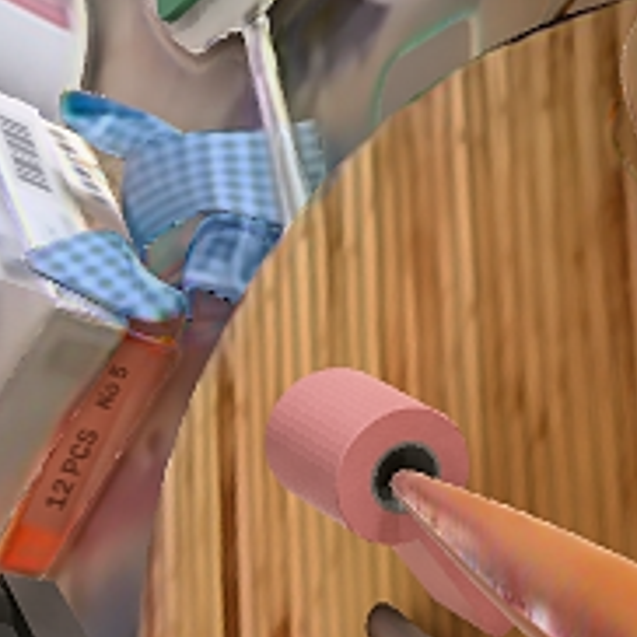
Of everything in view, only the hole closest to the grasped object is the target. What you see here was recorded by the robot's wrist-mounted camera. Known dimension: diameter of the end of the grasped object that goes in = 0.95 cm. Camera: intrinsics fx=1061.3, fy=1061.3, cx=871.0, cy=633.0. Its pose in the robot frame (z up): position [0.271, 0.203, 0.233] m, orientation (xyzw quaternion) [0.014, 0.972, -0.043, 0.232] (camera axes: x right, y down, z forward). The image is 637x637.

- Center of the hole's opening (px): [406, 477]
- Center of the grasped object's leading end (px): [399, 480]
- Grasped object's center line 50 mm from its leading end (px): [524, 565]
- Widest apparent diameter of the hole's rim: 68 px
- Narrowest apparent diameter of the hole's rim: 57 px
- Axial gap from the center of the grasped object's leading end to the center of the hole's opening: 3.1 mm
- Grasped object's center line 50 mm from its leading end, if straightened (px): [547, 566]
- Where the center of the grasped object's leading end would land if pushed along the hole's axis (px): [391, 475]
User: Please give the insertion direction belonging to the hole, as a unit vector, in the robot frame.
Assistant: [0.89, -0.46, 0.00]
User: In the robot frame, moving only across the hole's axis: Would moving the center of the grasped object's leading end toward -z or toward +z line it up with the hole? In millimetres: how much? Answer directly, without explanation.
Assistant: -z, 3.9 mm
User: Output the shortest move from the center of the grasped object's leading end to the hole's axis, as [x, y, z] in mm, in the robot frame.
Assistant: [-0.2, -0.3, -3.9]
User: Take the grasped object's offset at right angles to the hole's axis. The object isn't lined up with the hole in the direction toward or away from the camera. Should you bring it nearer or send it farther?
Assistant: Farther
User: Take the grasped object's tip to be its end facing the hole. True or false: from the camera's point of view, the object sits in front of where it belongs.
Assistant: True
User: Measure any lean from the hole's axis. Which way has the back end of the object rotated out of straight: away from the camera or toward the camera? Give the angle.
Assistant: Toward the camera, 6.1°
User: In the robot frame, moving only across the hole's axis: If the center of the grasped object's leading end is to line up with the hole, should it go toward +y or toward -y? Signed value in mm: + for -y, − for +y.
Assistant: 0.3
